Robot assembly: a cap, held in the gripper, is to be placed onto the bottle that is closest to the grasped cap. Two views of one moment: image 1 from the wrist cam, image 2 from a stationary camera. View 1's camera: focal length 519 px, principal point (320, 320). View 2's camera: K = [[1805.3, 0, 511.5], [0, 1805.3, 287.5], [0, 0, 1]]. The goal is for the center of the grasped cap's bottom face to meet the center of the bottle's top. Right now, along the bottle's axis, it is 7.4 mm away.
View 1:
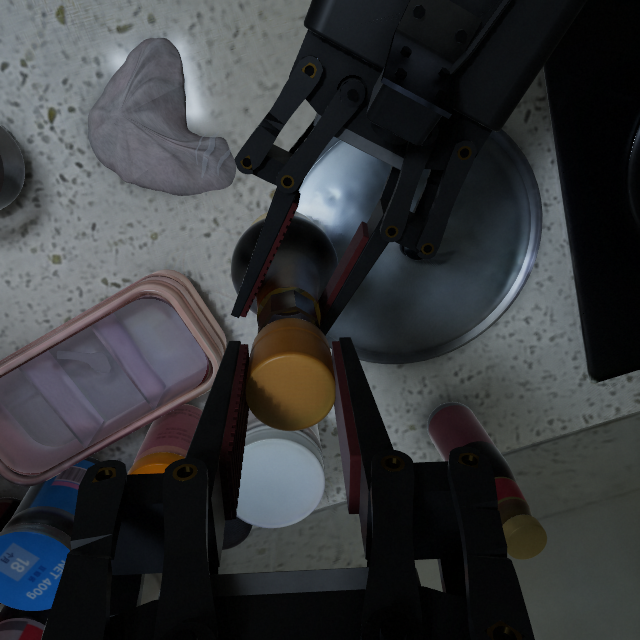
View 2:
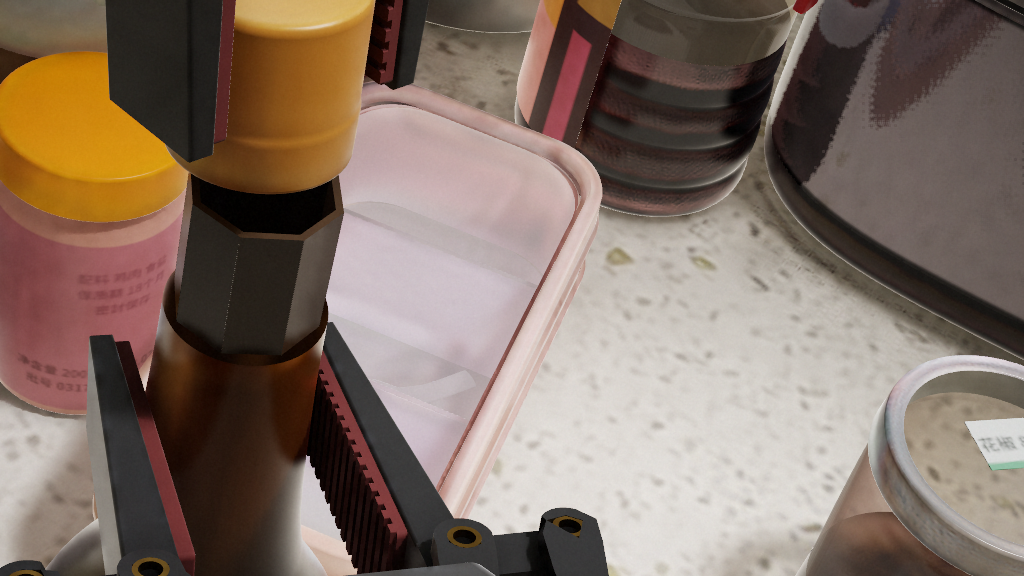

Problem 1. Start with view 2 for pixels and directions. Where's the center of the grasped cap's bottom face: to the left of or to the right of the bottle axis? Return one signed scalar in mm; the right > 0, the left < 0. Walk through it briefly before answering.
Leading end at (258, 140), bottle at (266, 186)
Gap along the axis ≈ 7.4 mm
Pushed straight on, it lands at (253, 172)
Its miss has a component of 15.6 px to the left
Scale that way ≈ 5.74 px/mm
Offset = 15.6 / 5.74 = 2.7 mm
Final answer: -2.7
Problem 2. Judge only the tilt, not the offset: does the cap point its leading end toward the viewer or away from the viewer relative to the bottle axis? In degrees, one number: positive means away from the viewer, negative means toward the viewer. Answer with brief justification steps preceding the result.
If it were straight, the cap would be seen about 51° from end-on
It's seen about 56° from end-on
Its back end leans 56 - 51 = 5° away from the viewer, so its leading end points toward the viewer
Final answer: -5
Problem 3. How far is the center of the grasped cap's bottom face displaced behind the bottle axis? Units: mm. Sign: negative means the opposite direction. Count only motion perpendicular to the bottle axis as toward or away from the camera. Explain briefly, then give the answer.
View 2: leading end at (258, 140), bottle at (266, 186)
View 1: leading end at (290, 353), bottle at (290, 338)
Let g be the gap along the axis, d the offset away from view 2's camera, and s the offset to the right in view 2
s ≈ -2.7 mm
In view 2 it looks 7.6 mm out along the axis: 0.76 g + 0.65 d = 7.6
In view 1 it looks -0.3 mm across the axis (right is positive): -0.71 d - 0.7 s = -0.3
Solving: g = 7.4 mm, d = 3.1 mm
Final answer: 3.1
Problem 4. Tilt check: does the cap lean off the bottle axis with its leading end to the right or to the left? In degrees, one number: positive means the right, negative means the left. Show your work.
Leading end at (258, 140)
20 mm back along its center line: (267, 40)
If it were straight, that would be at (273, 48)
The difference has a component of 7.0 px to the left
At about 6.06 px/mm, that's 7.0 / 6.06 = 1.2 mm
Its back end leans asin(1.2 / 20) = 3° that way, so its leading end points to the right
Final answer: 3
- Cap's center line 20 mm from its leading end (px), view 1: (290, 377)
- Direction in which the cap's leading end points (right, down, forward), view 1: [-0.05, -0.41, 0.91]
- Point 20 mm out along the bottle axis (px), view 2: (282, 97)
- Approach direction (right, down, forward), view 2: [-0.22, 0.71, 0.67]
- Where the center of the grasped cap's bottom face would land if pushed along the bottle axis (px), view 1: (290, 347)
